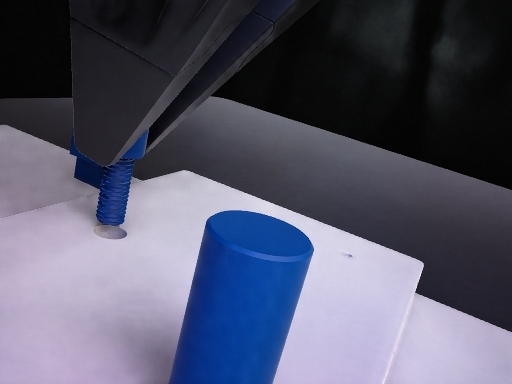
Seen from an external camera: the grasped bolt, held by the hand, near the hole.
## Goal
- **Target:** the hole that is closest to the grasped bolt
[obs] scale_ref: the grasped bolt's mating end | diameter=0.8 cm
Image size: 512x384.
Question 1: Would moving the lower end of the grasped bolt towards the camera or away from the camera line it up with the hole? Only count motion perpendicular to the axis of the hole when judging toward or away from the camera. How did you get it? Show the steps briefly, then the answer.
Lower end at [110, 219], hole at [110, 231]
Gap along the axis ≈ 2.6 mm
Pushed straight in, it lands at [108, 227]
Its miss has a component of 4.1 px away from the camera
Scale that way ≈ 1.47 px/mm
Offset = 4.1 / 1.47 = 2.8 mm
Answer: towards
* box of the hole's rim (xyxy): [94, 225, 126, 238]
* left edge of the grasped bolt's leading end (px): [95, 217]
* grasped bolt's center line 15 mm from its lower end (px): [117, 170]
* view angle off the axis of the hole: 65°
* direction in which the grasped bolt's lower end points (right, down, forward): [-0.24, 0.92, 0.31]
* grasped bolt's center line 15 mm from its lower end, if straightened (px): [118, 170]
